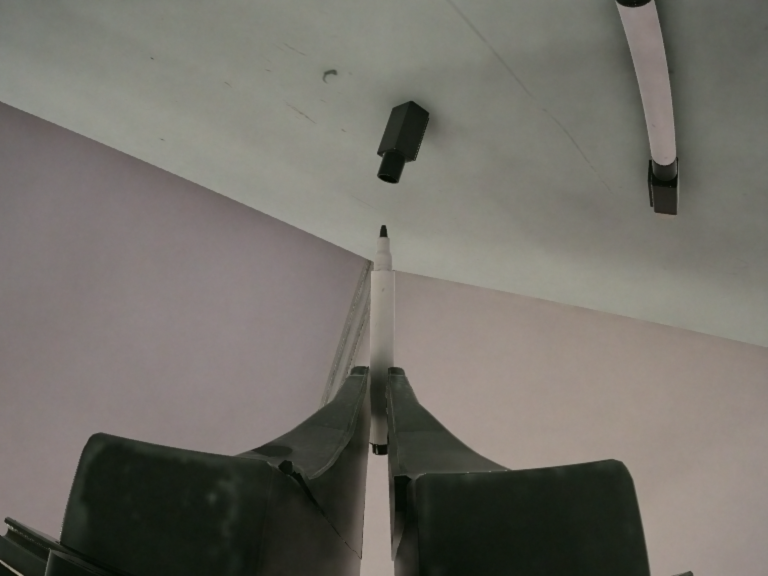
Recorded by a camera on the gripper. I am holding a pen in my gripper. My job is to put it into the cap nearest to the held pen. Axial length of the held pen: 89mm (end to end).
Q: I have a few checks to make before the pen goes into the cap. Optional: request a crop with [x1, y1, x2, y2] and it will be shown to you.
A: [300, 160, 450, 310]
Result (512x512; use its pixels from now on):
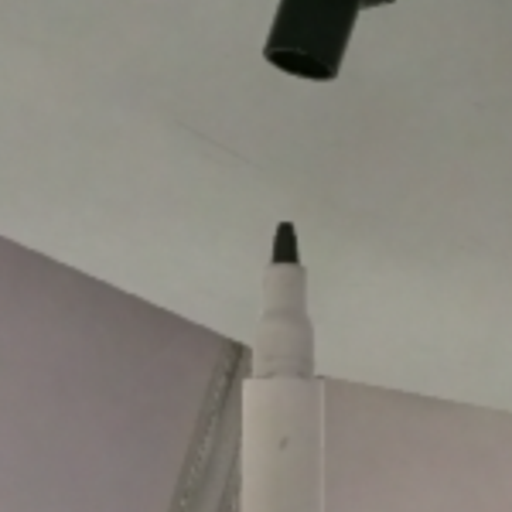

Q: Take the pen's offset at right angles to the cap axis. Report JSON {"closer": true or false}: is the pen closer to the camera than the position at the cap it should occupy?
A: {"closer": false}

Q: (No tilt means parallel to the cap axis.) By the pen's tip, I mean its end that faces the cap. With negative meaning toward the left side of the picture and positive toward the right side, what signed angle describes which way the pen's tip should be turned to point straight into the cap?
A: +16°

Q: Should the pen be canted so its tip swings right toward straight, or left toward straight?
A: Right
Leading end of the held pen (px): (285,222)
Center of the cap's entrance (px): (299,64)
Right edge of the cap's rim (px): (330,74)
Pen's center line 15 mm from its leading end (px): (284,352)
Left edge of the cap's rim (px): (269,54)
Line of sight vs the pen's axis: 76°
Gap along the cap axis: 18 mm
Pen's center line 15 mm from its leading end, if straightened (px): (246,347)
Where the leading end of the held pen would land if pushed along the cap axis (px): (331,79)
